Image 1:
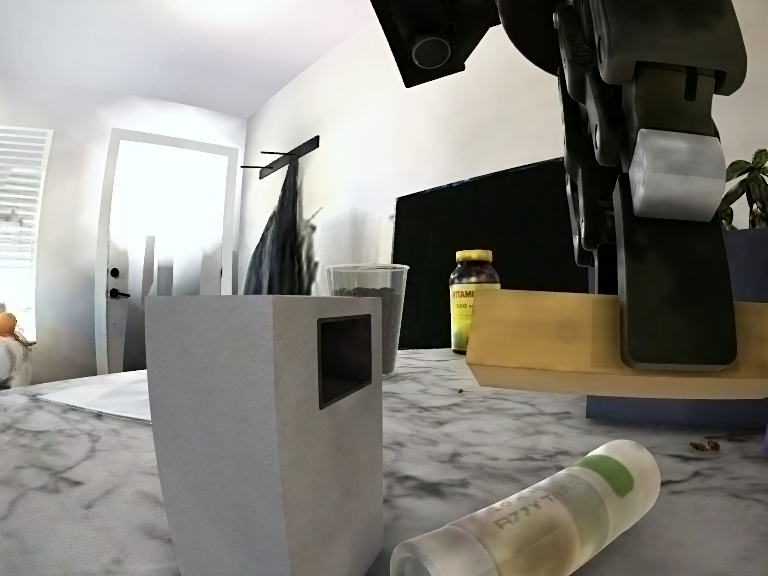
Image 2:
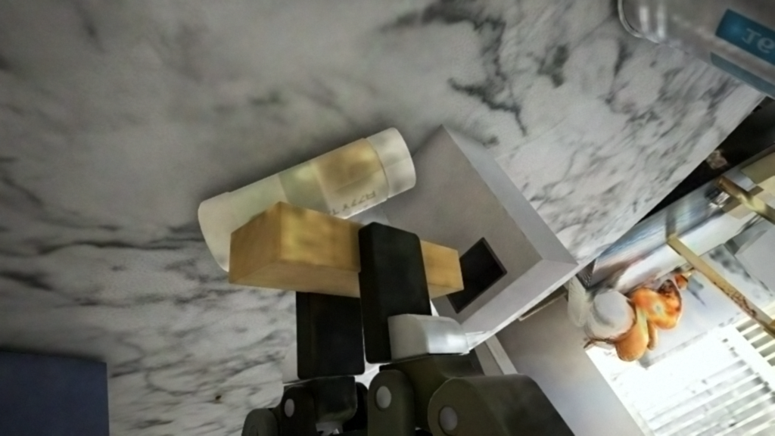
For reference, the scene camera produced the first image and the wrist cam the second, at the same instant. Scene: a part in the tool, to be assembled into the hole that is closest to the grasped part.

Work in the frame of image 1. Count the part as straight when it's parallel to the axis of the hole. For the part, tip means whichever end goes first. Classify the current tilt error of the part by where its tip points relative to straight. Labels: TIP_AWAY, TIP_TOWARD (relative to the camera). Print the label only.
TIP_AWAY
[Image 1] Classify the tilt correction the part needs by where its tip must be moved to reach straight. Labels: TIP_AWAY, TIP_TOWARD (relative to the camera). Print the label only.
TIP_TOWARD
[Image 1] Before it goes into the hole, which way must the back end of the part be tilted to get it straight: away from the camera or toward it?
The back end must be tilted 2.1° away from the camera.
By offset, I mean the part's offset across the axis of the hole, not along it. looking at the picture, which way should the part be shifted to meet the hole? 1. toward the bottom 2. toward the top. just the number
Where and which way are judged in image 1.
1
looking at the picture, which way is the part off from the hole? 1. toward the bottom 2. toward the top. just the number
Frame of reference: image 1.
2
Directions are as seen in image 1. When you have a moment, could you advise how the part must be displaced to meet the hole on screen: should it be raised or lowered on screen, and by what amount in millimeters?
Lowered, 4 mm
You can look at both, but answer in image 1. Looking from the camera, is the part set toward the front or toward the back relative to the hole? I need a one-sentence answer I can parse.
It is set toward the front.
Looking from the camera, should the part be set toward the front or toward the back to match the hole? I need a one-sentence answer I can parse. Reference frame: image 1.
It should be set toward the back.
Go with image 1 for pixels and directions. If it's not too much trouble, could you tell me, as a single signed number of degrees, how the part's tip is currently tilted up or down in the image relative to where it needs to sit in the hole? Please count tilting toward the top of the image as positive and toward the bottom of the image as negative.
+4.1°
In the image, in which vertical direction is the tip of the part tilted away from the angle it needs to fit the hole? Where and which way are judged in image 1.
Up
